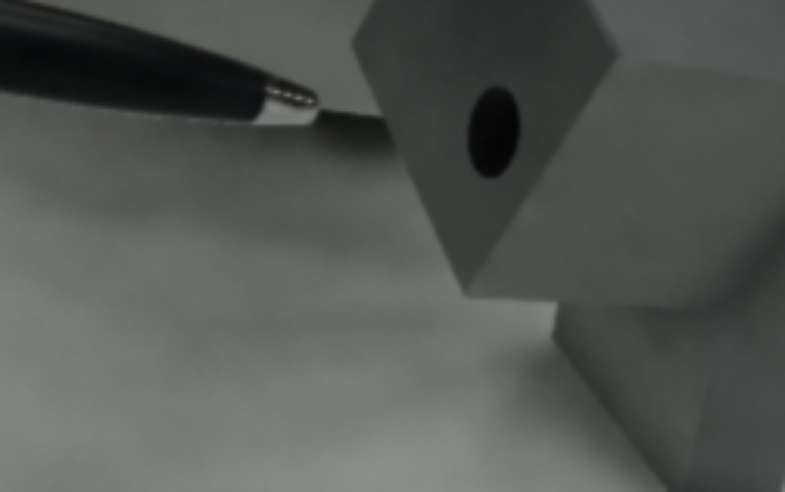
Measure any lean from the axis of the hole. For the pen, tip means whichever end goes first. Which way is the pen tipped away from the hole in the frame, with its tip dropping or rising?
dropping

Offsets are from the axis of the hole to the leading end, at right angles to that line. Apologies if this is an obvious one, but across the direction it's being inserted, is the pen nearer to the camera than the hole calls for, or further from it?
nearer

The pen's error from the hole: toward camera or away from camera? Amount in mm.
Toward camera, 1.7 mm.

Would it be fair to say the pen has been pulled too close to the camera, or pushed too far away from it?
pulled
